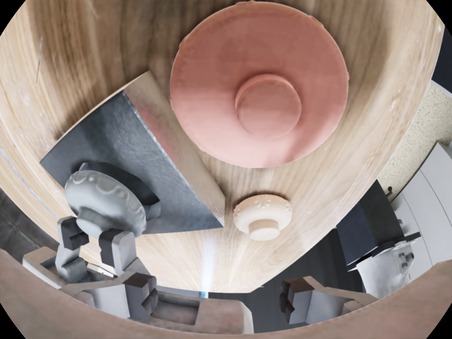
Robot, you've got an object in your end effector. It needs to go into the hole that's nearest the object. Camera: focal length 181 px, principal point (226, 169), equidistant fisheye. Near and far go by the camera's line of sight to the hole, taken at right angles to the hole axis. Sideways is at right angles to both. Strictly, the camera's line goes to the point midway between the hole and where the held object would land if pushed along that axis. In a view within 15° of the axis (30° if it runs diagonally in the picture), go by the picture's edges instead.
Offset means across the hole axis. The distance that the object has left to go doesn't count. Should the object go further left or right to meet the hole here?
right
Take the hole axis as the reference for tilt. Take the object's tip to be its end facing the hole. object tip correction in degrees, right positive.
-3
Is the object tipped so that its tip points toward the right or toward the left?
Its tip points toward the right.
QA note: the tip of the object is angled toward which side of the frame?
Right
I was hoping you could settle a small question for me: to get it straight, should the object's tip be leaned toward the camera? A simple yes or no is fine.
Yes
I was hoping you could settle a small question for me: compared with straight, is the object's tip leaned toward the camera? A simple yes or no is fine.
No
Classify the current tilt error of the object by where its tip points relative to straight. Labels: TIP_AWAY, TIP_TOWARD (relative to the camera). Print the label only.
TIP_AWAY
